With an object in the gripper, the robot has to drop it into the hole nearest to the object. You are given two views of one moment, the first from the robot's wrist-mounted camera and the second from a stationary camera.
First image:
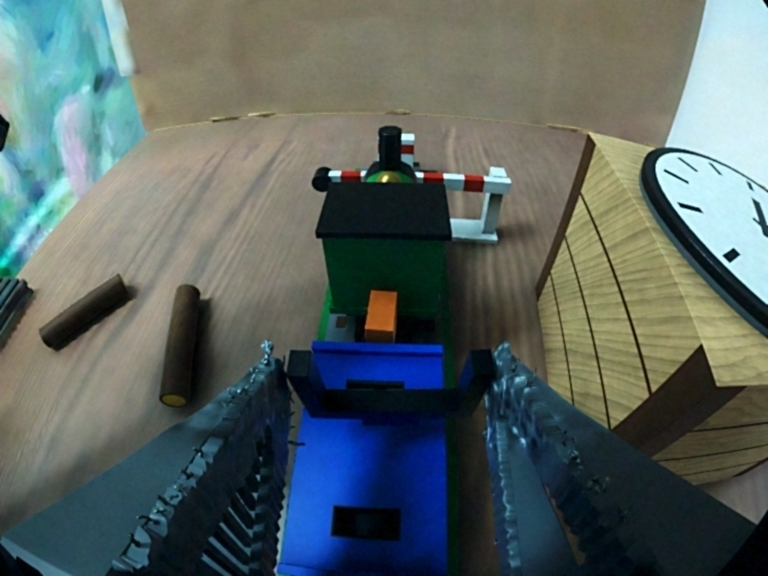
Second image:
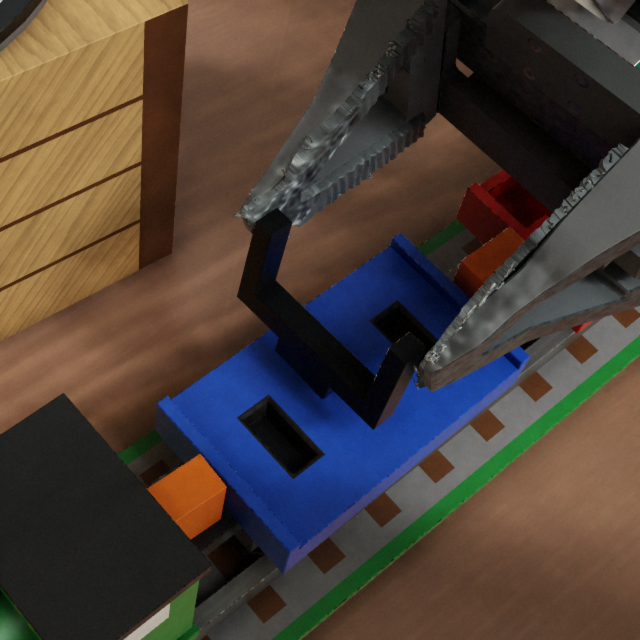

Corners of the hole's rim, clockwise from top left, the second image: (242, 418), (268, 399), (319, 453), (293, 474)

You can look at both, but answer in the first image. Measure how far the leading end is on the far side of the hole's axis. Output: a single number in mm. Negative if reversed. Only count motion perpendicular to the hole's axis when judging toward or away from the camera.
-15.1

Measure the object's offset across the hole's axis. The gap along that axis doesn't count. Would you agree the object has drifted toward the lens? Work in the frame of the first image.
Yes

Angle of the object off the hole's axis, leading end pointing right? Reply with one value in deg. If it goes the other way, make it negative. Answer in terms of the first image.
1
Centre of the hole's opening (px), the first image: (374, 393)
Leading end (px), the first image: (391, 417)
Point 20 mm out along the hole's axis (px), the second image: (289, 403)
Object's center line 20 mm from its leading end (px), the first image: (391, 396)
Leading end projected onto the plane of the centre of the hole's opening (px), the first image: (391, 427)
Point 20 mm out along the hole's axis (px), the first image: (372, 368)
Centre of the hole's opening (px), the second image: (280, 436)

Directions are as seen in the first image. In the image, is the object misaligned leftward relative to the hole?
No

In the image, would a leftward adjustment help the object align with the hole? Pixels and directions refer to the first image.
Yes
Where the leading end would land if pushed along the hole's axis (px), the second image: (302, 389)

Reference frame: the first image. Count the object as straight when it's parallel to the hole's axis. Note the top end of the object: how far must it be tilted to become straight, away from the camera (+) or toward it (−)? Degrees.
4°
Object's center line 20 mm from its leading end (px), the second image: (321, 332)
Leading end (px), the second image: (307, 371)

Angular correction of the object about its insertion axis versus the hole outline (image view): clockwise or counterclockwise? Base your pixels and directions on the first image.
clockwise

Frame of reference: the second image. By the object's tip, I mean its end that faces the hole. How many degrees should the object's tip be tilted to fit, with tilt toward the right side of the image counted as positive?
3°

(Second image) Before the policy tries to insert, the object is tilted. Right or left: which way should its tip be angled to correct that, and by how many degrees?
Right, 3 degrees
